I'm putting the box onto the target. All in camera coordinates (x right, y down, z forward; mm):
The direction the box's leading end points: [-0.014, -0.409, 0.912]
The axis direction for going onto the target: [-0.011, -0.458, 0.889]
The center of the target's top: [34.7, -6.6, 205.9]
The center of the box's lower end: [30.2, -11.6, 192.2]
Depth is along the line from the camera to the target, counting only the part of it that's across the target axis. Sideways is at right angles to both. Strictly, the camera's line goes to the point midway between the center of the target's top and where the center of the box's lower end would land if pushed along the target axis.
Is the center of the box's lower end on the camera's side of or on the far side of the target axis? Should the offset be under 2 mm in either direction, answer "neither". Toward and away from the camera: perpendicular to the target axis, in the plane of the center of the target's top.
Camera's side

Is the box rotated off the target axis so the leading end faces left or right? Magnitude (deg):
Left, 1.3°

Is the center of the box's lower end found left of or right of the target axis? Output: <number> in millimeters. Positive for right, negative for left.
-0.1

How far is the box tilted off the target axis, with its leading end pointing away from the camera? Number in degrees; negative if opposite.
2.8
